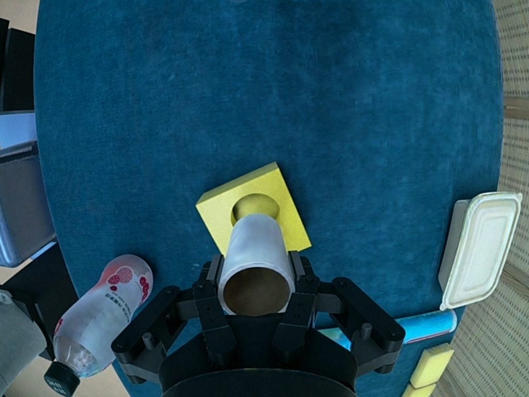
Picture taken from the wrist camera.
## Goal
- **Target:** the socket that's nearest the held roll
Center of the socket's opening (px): [255, 216]
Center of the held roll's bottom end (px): [256, 236]
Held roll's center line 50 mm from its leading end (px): [256, 261]
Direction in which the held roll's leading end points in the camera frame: [-0.03, -0.24, 0.97]
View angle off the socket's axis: 20 degrees
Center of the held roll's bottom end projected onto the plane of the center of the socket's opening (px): [256, 224]

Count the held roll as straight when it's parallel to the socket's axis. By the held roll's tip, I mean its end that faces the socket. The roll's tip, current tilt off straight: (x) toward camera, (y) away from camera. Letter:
y

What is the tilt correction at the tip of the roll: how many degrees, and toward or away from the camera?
2° toward the camera

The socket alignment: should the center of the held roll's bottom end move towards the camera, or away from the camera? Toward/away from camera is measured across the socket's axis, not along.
Towards

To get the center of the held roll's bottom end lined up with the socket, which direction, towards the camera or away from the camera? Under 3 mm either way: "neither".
Towards
